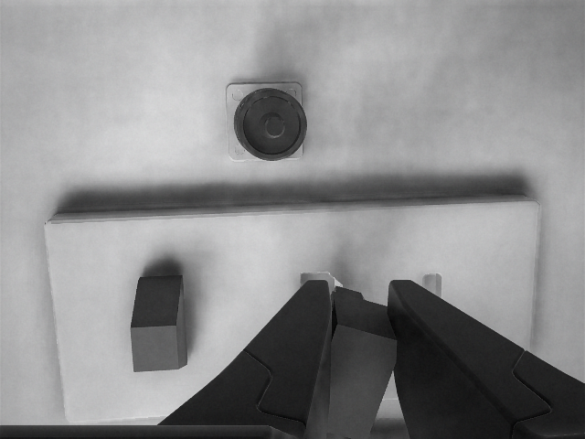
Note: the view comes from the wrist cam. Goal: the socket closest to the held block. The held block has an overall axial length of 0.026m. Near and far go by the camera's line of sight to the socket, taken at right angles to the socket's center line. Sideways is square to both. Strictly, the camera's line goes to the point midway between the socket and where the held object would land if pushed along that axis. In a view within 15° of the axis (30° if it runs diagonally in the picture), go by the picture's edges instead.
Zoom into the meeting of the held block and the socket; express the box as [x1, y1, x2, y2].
[220, 190, 430, 400]
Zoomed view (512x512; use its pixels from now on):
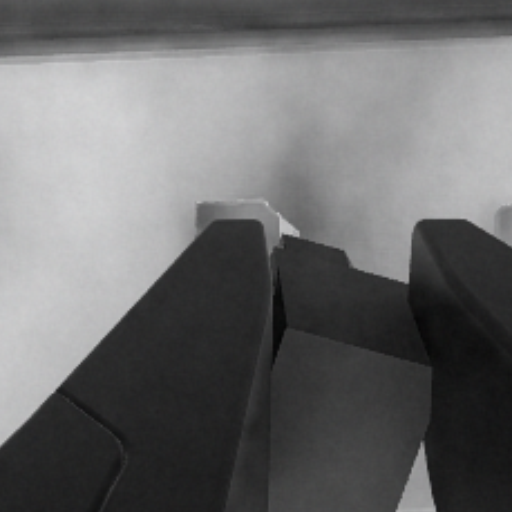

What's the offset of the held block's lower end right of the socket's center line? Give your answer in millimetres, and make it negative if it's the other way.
3

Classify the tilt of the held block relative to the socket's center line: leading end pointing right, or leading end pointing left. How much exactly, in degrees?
Right, 7 degrees

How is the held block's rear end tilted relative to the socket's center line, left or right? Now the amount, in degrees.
Left, 7 degrees

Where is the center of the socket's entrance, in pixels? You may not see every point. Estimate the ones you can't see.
(245, 289)

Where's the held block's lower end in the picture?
(296, 326)

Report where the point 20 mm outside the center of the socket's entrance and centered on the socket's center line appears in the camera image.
(280, 373)

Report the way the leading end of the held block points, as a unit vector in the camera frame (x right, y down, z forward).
[0.01, -0.24, 0.97]

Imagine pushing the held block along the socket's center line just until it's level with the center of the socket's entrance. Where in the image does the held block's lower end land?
(277, 287)
